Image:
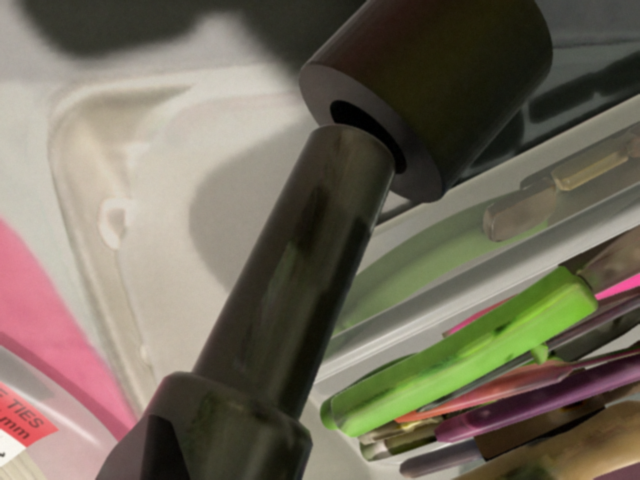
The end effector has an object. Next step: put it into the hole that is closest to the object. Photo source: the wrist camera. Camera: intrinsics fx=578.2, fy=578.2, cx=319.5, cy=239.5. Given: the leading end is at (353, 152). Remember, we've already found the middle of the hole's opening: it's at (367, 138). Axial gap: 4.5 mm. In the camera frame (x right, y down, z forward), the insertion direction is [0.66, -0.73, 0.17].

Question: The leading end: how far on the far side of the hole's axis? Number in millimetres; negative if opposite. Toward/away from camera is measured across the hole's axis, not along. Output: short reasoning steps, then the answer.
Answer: Leading end at (353, 152), hole at (367, 138)
Gap along the axis ≈ 4.5 mm
Pushed straight in, it lands at (366, 138)
Its miss has a component of 0.5 px farther from the camera
Scale that way ≈ 1.59 px/mm
Offset = 0.5 / 1.59 = 0.3 mm
Answer: 0.3
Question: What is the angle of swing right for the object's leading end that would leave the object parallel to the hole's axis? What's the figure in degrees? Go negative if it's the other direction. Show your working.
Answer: Leading end at (353, 152)
50 mm back along its center line: (259, 365)
If it were straight, that would be at (193, 324)
The difference has a component of 72.6 px right
At about 5.09 px/mm, that's 72.6 / 5.09 = 14.3 mm
Its back end leans asin(14.3 / 50) = 17° that way, so its leading end points left
Answer: 17
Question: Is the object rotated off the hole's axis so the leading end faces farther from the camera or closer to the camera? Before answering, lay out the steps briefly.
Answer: If it were straight, the object would be seen about 72° from end-on
It's seen about 59° from end-on
Its back end leans 72 - 59 = 13° closer to the camera, so its leading end points farther from the camera
Answer: Farther
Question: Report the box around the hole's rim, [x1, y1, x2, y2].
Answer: [330, 100, 406, 174]
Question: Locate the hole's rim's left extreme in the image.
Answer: (330, 103)
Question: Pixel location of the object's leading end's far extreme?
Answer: (339, 171)
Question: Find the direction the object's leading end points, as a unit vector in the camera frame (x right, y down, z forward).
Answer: [0.37, -0.85, 0.37]
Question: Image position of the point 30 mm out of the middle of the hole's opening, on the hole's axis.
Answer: (275, 237)
